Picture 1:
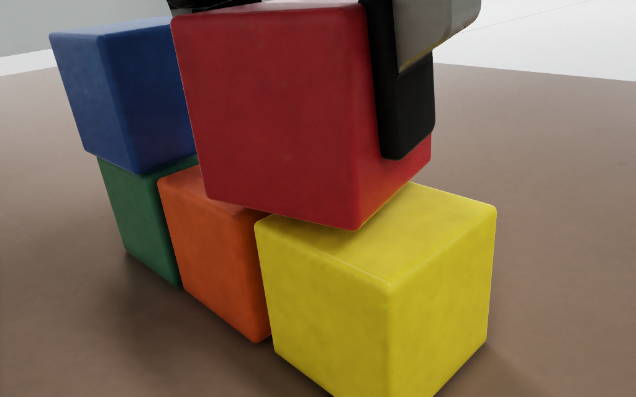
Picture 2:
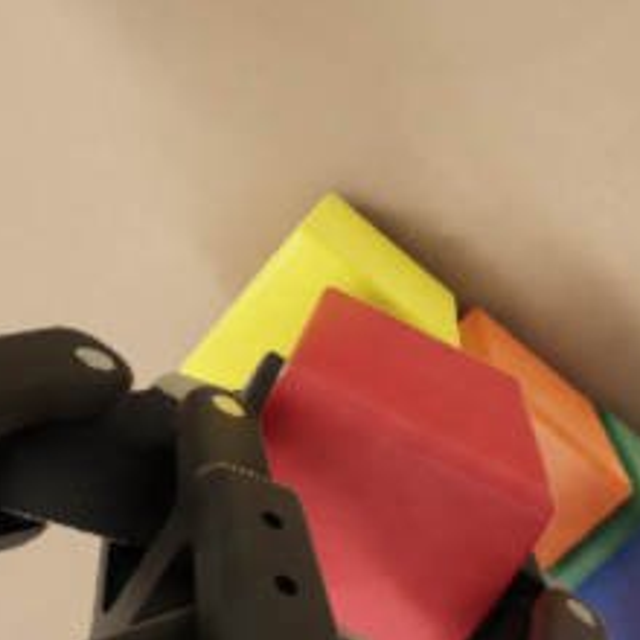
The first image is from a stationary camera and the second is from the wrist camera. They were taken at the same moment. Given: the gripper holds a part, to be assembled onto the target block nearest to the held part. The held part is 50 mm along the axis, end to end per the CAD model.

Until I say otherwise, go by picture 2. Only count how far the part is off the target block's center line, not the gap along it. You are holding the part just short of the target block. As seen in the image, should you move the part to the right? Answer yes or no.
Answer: No
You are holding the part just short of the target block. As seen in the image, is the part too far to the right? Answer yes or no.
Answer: Yes
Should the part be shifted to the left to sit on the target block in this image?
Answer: Yes
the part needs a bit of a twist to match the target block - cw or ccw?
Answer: cw
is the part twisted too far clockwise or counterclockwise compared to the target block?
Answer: counterclockwise
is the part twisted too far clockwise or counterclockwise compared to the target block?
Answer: counterclockwise
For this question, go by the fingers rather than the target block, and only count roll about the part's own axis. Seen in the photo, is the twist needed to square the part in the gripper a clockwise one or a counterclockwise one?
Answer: It's a clockwise twist.
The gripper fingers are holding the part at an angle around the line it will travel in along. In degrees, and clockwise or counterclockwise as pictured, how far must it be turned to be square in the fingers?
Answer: 6 degrees, clockwise
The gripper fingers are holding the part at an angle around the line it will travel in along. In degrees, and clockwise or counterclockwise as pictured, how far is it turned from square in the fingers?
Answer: 6 degrees, counterclockwise
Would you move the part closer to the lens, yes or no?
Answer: Yes
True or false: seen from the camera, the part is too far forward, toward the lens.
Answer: False
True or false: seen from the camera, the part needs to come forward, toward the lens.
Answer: True
